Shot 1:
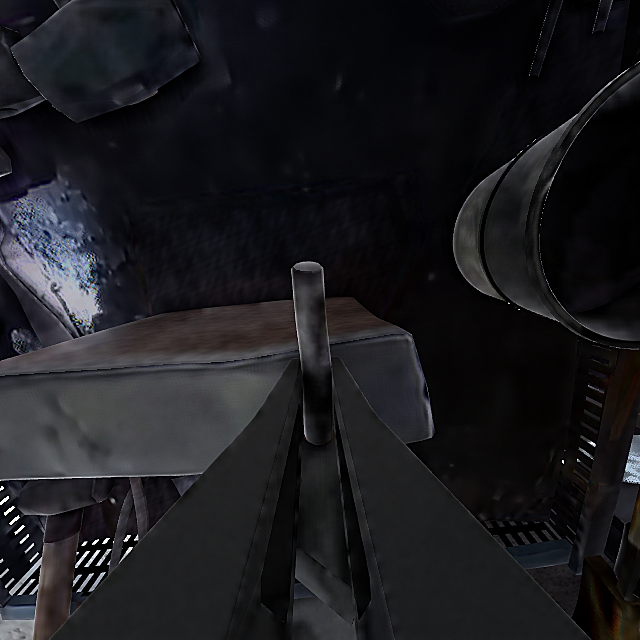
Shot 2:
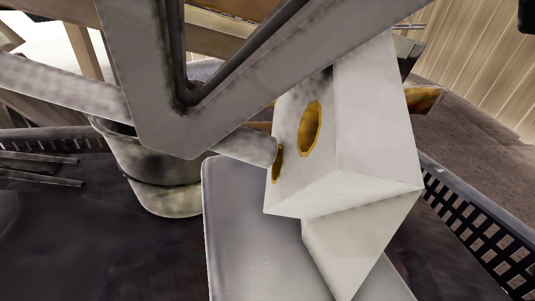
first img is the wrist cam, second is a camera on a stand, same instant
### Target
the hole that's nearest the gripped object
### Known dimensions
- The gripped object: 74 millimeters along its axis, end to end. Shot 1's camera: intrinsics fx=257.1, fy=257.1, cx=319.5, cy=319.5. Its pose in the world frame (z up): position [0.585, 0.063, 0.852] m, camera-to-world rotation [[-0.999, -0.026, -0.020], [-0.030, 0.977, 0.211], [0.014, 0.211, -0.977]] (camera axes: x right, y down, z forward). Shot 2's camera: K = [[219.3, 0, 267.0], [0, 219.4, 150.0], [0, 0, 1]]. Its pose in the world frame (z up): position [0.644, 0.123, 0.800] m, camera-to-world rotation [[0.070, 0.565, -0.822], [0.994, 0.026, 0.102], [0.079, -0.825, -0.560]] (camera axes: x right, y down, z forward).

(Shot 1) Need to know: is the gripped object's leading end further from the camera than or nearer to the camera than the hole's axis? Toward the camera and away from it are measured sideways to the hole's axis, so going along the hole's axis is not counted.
nearer
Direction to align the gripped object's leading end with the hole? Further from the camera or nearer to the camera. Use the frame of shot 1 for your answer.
further
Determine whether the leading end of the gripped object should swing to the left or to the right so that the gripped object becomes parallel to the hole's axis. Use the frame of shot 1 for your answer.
left
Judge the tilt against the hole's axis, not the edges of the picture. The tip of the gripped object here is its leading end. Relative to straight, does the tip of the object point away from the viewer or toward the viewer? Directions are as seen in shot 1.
away
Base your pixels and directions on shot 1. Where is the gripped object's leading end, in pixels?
[318, 433]
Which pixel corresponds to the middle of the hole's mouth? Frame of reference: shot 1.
[317, 432]
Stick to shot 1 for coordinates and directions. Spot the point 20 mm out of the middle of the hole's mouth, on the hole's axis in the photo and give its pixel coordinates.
[319, 395]
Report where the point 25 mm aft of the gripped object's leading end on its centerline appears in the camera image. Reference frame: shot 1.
[316, 393]
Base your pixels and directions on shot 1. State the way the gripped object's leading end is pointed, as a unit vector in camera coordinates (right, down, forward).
[0.02, 0.83, 0.55]
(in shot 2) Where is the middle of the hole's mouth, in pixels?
[276, 163]
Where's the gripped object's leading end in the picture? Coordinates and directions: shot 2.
[271, 153]
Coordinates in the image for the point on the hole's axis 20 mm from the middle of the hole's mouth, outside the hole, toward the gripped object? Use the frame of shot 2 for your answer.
[220, 151]
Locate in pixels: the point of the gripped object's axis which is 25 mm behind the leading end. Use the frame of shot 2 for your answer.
[198, 129]
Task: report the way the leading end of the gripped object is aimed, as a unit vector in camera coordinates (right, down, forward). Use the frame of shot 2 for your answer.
[0.89, 0.29, 0.35]
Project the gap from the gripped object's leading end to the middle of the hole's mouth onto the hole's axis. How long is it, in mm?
3 mm
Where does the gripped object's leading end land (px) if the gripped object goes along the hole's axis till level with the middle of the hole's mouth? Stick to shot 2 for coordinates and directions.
[279, 155]
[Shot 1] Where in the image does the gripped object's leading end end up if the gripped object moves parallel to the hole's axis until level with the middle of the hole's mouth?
[318, 439]
